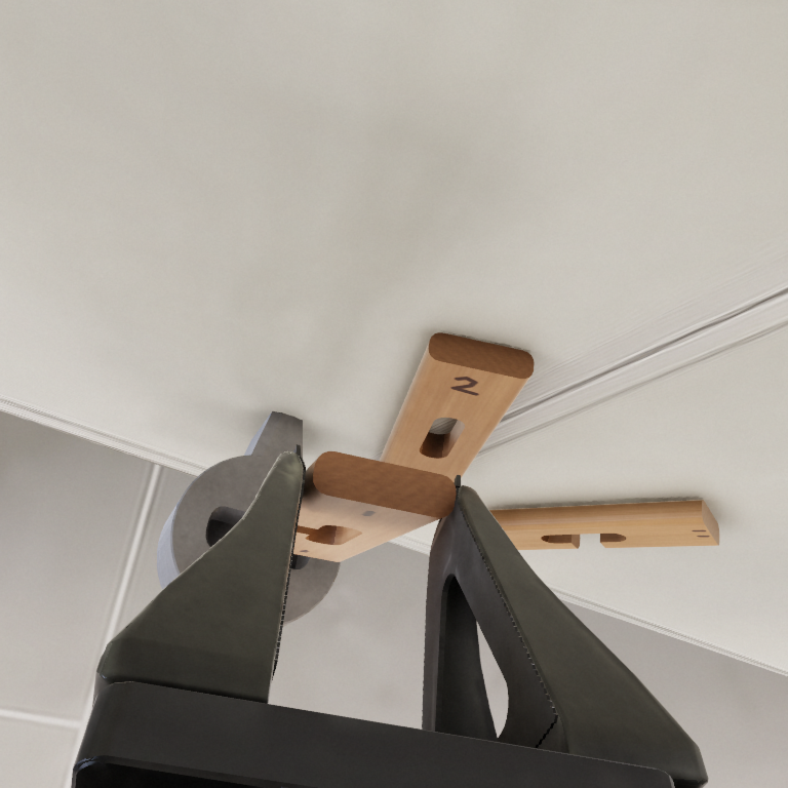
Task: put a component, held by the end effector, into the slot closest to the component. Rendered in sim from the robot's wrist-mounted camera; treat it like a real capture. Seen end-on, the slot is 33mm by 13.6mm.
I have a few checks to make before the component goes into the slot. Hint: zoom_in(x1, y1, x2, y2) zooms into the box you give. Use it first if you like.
zoom_in(140, 330, 500, 690)
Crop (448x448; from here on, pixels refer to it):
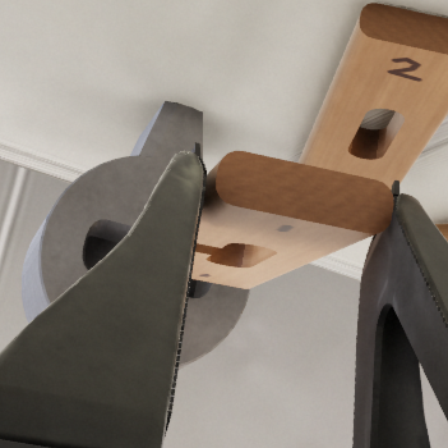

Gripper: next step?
Tilt the component's back end 6.3° right and 7.2° toward the top of the picture, pivoting on its leading end. Turn it 2.6° clockwise, as seen from its back end. Move the component 0.7 cm left and 0.5 cm toward the top of the picture. Then push it straight in.

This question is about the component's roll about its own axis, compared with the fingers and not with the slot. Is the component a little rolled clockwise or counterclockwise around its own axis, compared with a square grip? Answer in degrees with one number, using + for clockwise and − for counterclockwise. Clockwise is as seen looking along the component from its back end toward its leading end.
0.3

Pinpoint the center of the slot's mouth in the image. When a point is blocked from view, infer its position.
(150, 259)

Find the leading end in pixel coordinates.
(202, 261)

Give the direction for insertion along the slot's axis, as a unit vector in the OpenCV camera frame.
[-0.37, 0.37, 0.85]

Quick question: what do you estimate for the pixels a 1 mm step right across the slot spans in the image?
4.0

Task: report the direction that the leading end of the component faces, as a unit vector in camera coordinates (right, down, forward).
[-0.27, 0.27, 0.93]

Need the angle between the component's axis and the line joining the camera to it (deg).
11.6

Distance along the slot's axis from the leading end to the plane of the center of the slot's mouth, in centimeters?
2.1 cm

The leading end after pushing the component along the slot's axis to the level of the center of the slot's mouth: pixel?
(177, 281)
